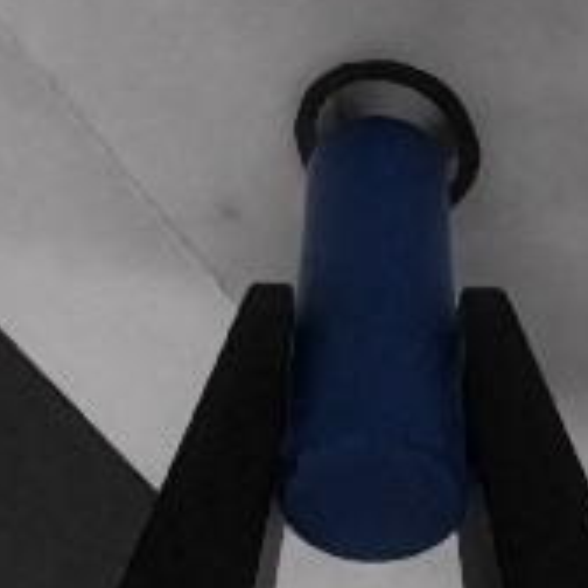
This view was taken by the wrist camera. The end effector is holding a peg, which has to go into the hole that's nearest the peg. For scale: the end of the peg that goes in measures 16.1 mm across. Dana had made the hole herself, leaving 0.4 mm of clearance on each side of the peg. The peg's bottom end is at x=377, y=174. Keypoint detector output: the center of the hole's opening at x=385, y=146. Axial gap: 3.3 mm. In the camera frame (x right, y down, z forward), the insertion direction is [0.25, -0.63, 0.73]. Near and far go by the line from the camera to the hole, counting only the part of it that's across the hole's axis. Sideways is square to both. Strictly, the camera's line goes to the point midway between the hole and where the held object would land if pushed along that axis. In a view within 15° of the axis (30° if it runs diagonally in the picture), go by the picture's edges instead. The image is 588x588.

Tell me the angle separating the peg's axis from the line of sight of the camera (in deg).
34°
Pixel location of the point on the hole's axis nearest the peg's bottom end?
x=378, y=162
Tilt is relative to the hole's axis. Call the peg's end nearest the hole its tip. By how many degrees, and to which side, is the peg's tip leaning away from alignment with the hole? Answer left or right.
13 degrees, left
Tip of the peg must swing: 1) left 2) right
2
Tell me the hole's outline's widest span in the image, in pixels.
149 px
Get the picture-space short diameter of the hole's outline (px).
121 px
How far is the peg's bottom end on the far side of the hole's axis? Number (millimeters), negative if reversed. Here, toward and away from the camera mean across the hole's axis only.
+1.7
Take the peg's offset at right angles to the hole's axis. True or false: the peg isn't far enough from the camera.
False
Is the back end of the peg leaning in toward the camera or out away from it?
toward
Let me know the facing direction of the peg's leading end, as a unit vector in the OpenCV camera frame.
[0.00, -0.64, 0.77]
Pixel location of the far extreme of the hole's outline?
x=361, y=199
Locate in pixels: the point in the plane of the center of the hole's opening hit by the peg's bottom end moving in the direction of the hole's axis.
x=384, y=158
